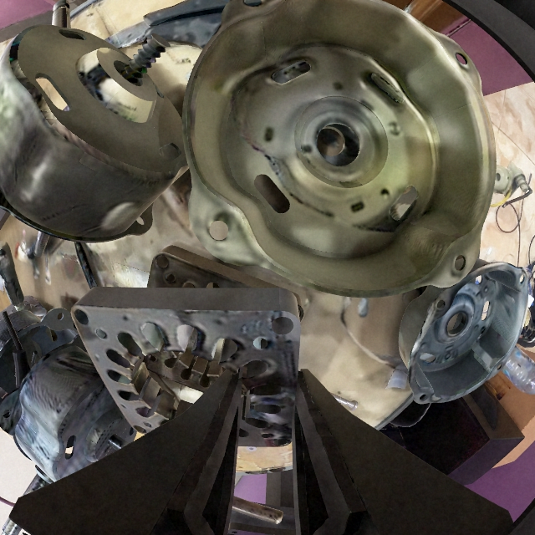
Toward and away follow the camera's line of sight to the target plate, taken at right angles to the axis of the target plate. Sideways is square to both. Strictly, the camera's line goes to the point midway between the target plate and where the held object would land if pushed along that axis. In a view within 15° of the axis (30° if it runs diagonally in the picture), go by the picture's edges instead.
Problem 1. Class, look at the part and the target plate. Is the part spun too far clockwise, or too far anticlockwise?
anticlockwise

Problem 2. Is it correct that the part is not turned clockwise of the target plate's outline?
Yes

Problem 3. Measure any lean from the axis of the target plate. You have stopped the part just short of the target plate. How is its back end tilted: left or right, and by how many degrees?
Right, 4°

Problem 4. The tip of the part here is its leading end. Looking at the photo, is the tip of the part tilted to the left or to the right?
To the left.

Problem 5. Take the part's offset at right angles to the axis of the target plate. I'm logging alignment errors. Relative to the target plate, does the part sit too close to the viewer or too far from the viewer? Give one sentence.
It sits too close to the viewer.

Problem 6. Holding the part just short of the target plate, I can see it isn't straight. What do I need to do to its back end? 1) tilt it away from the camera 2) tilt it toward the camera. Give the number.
2

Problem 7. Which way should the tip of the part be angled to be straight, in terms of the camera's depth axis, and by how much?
Away from the camera, 5°
